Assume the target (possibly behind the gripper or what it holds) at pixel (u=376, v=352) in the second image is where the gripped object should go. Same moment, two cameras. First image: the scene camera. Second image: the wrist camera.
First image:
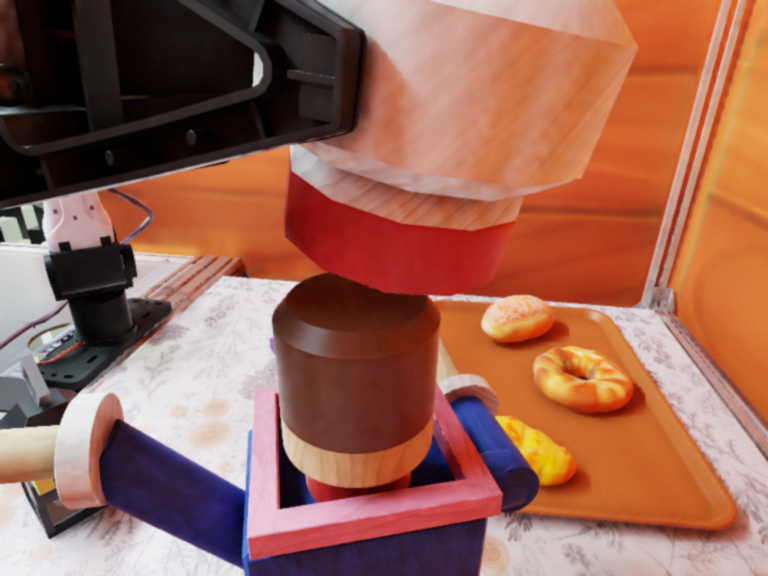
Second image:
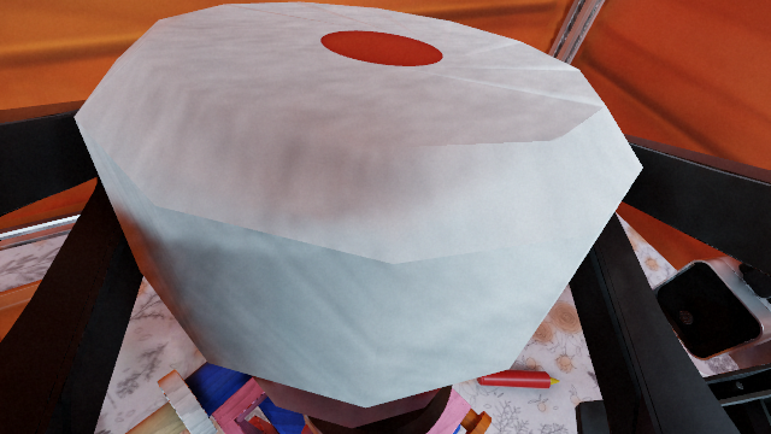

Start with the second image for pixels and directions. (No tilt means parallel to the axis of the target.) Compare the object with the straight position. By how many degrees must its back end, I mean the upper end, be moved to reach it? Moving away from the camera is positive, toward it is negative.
-13.0°

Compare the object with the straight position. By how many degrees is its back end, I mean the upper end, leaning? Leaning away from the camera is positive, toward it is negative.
+13.0°

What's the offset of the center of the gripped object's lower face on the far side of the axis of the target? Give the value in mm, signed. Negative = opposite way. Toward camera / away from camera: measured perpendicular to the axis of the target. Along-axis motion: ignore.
5.0

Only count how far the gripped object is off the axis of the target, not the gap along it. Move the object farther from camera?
No
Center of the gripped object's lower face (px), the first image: [392, 233]
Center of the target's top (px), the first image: [356, 296]
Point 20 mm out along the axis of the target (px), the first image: [356, 226]
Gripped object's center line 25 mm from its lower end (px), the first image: [415, 139]
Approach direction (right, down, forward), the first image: [-0.02, 0.91, 0.42]
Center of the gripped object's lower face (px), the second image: [354, 303]
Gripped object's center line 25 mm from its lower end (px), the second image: [362, 227]
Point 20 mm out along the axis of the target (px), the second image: [385, 325]
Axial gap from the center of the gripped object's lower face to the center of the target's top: 17.3 mm
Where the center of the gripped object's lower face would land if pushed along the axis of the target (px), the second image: [351, 329]
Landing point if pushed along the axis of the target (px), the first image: [391, 293]
